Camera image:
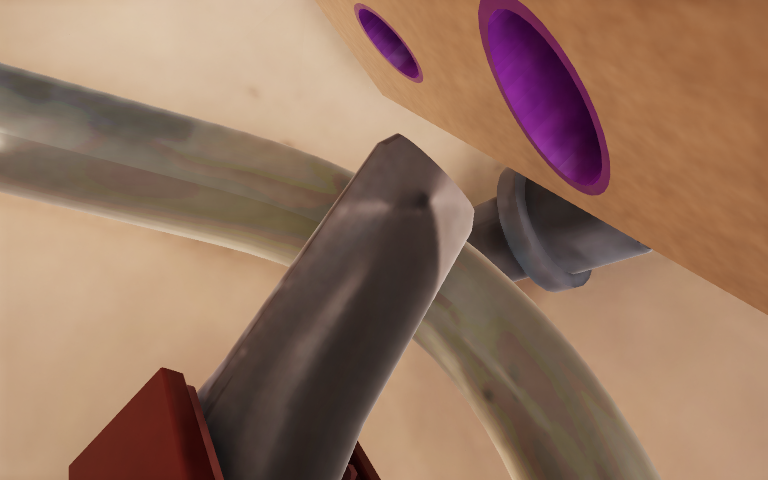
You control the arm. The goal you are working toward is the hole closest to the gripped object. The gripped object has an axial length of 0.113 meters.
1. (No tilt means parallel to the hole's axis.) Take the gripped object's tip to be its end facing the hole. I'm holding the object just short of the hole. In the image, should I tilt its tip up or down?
Down
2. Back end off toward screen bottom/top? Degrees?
Toward screen bottom, 13°
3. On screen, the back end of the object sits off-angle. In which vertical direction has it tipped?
Down
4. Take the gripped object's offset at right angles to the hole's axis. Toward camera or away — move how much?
15.7 mm toward the camera.
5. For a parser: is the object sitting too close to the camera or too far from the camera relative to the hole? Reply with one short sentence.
It is too far from the camera.
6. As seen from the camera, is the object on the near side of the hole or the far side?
far
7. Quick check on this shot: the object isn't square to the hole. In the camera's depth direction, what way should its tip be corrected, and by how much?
Toward the camera, 5°
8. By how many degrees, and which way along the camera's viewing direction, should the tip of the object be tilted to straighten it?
5° toward the camera
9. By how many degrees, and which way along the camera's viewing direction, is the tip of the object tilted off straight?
5° away from the camera
